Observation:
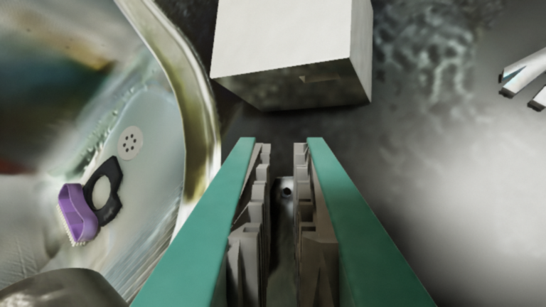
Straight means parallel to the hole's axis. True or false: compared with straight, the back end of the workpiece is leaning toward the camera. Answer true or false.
false
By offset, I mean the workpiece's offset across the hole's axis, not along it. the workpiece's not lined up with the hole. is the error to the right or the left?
to the left
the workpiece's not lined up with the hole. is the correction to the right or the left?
to the right
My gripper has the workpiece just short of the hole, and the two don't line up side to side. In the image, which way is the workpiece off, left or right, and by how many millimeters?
Left, 7.2 mm
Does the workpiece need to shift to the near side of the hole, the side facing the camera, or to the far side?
far
